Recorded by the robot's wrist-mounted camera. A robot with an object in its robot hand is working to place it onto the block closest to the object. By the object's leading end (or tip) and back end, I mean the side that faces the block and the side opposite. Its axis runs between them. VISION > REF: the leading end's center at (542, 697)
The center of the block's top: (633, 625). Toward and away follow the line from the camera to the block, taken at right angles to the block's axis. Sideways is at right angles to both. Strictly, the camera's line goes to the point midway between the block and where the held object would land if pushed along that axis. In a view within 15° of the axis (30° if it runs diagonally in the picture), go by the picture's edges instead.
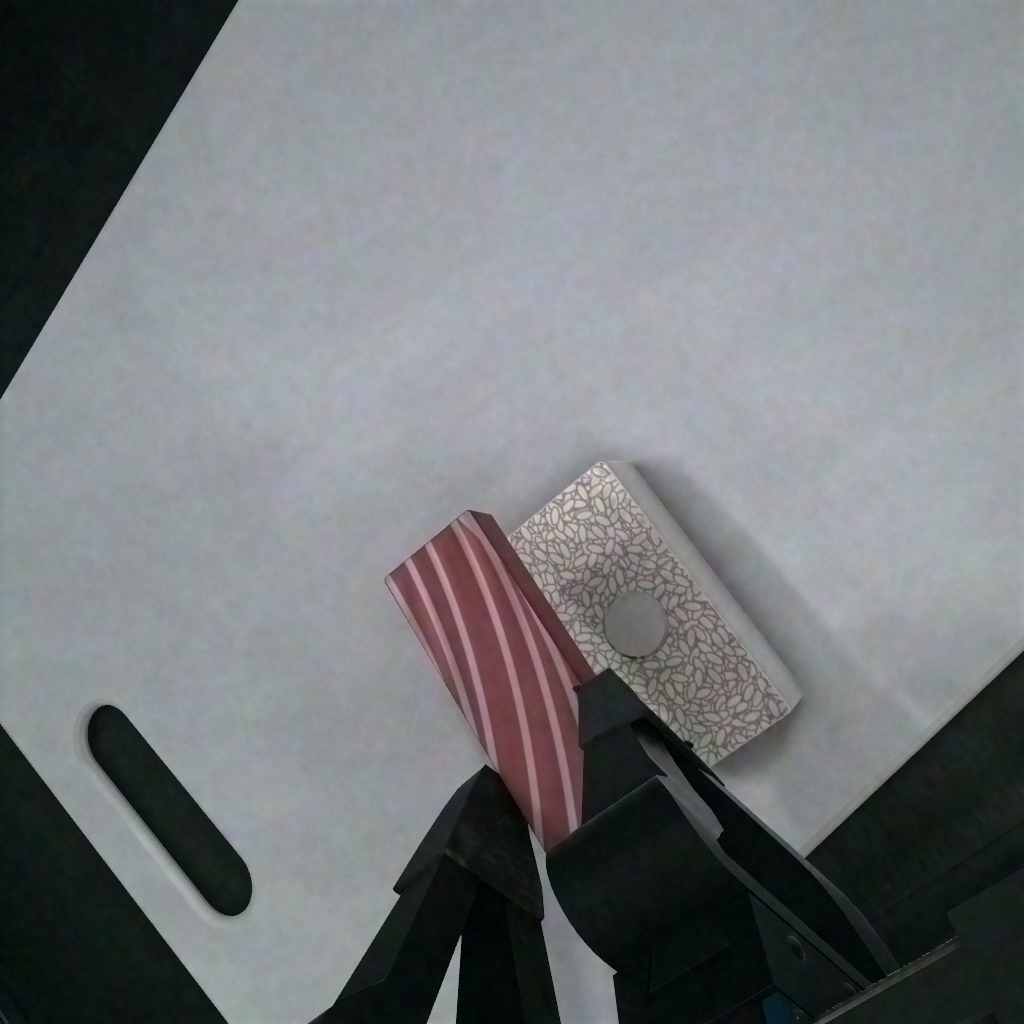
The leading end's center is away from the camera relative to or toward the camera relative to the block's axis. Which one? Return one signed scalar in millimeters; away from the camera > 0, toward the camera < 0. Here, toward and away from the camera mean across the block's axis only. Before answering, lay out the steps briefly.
Leading end at (542, 697), block at (633, 625)
Gap along the axis ≈ 39.1 mm
Pushed straight on, it lands at (605, 664)
Its miss has a component of 42.6 px away from the camera
Scale that way ≈ 4.07 px/mm
Offset = 42.6 / 4.07 = 10.5 mm
=> 10.5

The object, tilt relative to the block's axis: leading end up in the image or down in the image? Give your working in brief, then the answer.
Leading end at (542, 697)
10 mm back along its center line: (520, 700)
If it were straight, that would be at (523, 707)
The difference has a component of 8.1 px up in the image
At about 5.33 px/mm, that's 8.1 / 5.33 = 1.5 mm
Its back end leans asin(1.5 / 10) = 9° that way, so its leading end points down in the image
=> Down

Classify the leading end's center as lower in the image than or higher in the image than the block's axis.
Lower
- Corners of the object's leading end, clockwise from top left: (406, 580), (489, 509), (702, 834), (601, 903)
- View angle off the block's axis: 19°
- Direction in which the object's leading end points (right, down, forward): [0.45, 0.10, 0.89]
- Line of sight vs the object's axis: 25°
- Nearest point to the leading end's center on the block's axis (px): (575, 652)
